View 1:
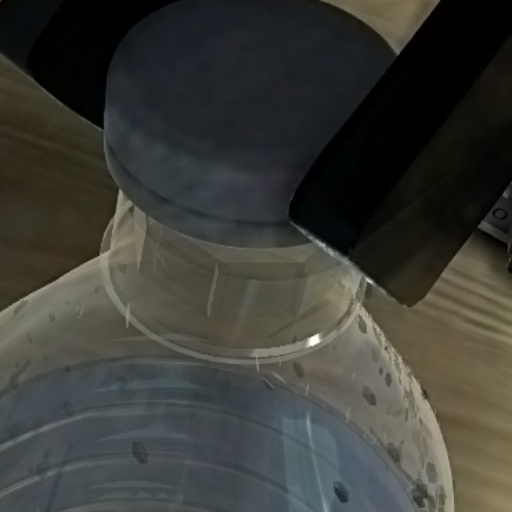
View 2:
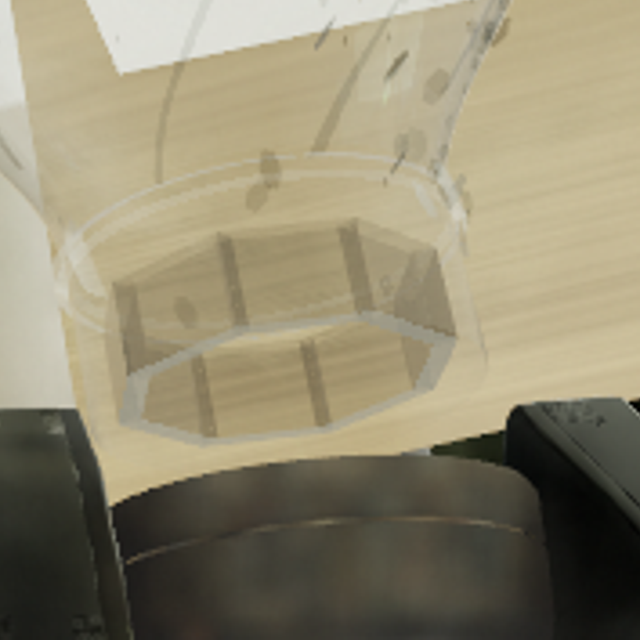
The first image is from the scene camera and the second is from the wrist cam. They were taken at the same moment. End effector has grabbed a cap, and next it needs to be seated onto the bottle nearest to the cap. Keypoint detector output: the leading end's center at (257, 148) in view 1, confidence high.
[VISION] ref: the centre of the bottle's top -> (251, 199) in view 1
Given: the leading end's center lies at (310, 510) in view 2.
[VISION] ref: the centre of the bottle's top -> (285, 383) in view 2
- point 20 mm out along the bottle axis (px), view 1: (291, 31)
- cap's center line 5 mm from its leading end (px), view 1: (261, 107)
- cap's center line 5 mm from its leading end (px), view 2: (320, 595)
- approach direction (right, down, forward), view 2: [-0.12, -0.85, 0.51]
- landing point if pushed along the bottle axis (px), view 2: (286, 392)
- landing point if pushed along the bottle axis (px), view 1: (243, 208)

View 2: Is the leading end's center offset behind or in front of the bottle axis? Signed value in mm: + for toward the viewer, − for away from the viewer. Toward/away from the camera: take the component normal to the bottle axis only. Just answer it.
-1.5

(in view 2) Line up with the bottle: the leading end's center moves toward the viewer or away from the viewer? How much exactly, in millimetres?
toward, 1.5 mm

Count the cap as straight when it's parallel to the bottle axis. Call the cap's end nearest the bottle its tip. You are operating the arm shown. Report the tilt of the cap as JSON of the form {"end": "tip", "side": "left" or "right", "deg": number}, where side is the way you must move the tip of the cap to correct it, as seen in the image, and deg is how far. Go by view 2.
{"end": "tip", "side": "left", "deg": 4}

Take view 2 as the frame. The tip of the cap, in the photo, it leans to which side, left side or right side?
right

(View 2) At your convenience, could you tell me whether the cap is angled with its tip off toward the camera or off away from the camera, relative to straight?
Toward

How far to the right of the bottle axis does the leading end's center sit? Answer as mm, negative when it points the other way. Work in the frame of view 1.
-0.6

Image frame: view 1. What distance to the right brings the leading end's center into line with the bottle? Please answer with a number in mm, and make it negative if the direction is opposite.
0.6

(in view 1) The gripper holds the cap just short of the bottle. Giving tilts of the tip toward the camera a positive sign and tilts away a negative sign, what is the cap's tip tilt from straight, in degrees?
-3°

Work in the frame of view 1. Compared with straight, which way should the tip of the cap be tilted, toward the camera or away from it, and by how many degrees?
Toward the camera, 3°
